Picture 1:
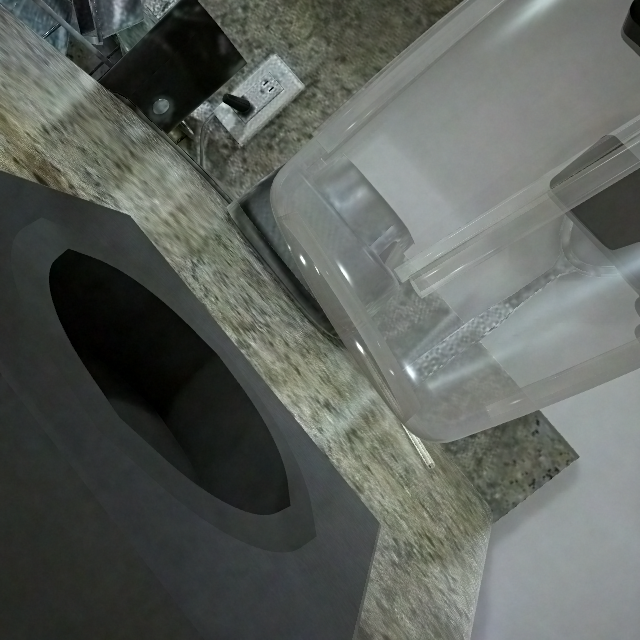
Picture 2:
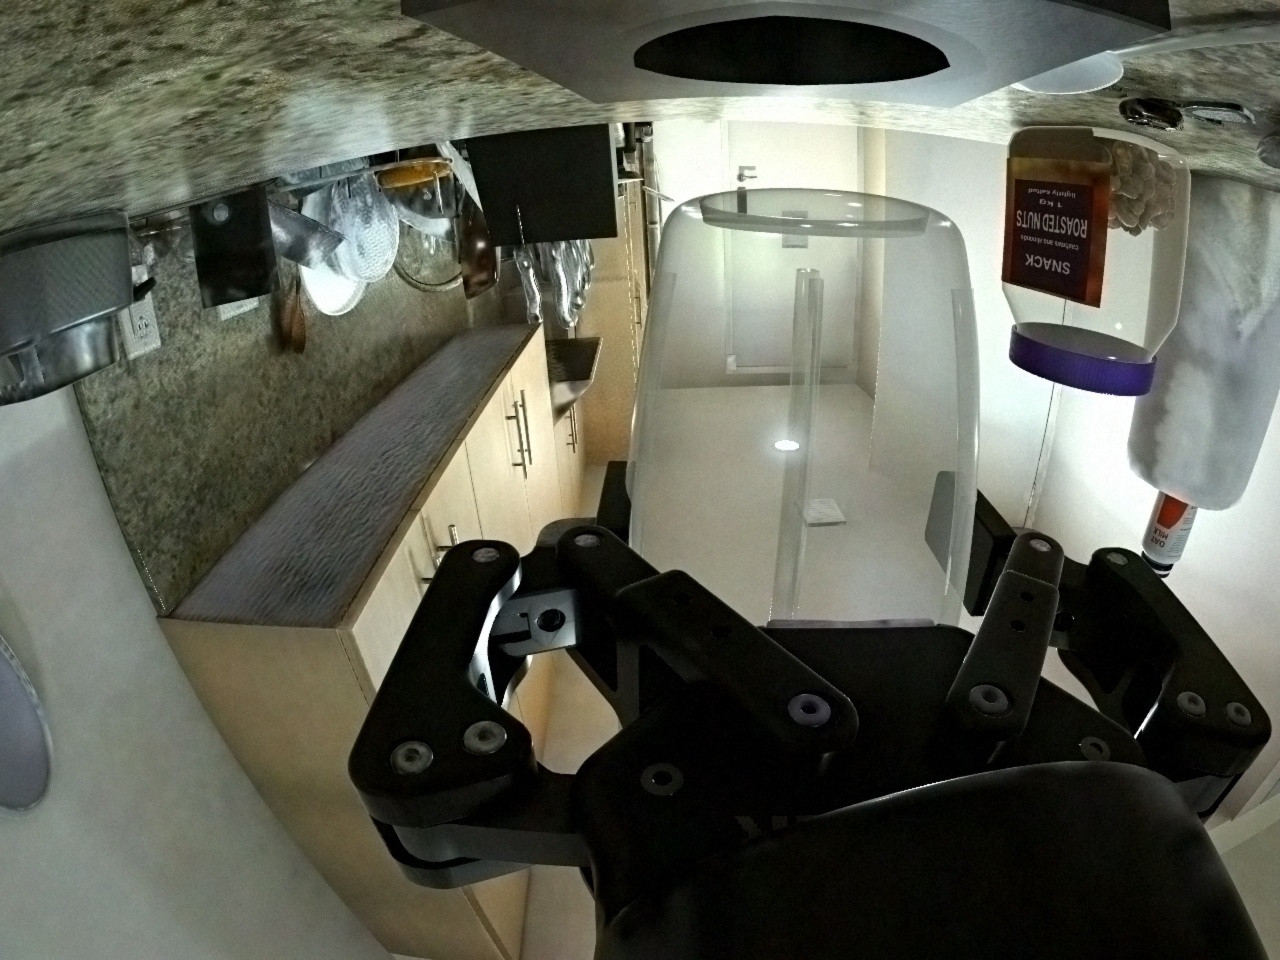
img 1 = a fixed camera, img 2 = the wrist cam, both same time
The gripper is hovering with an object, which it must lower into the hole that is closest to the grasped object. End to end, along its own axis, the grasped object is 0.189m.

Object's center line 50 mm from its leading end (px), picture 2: (805,421)
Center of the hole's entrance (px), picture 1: (180,377)
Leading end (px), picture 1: (341,319)
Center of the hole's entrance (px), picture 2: (790,58)
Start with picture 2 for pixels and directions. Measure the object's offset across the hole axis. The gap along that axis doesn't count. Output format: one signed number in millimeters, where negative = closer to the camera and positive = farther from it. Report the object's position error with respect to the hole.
-13.7
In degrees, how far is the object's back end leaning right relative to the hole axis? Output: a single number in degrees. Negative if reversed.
-1
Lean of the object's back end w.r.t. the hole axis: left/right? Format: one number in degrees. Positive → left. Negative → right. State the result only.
1
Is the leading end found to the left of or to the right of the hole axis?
Right
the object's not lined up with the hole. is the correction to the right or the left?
to the left
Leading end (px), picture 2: (814,206)
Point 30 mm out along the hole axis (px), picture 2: (794,174)
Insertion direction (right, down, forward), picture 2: [-0.05, -0.90, -0.43]
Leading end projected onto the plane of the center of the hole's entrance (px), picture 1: (212,427)
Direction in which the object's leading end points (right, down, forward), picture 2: [0.00, -0.95, -0.30]
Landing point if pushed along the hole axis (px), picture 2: (810,46)
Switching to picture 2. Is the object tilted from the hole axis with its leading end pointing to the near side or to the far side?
Far side
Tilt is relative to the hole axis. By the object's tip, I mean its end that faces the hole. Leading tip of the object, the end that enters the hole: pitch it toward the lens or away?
Toward the lens
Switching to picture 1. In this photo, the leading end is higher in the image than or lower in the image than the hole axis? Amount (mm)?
Lower, 13.5 mm
